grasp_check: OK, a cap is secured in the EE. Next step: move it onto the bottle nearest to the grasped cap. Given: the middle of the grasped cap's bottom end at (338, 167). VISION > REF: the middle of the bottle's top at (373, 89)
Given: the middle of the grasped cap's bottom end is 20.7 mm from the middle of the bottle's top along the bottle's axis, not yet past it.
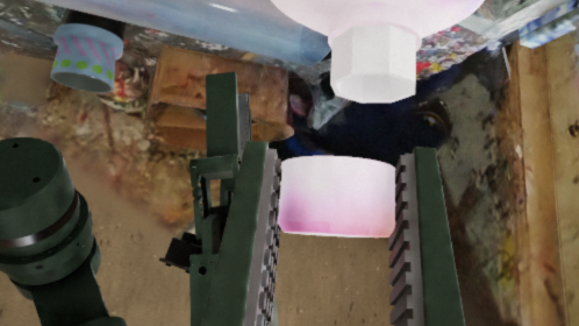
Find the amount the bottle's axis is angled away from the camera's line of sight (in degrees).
69
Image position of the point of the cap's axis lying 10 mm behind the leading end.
(336, 209)
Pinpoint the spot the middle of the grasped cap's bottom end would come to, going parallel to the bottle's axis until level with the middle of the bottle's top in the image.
(342, 87)
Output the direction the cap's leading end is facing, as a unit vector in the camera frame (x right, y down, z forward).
[0.05, -0.96, 0.26]
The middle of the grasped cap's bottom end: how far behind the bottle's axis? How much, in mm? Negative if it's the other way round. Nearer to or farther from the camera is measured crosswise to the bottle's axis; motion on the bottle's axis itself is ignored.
-0.5
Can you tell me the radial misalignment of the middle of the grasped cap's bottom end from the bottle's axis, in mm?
8.0
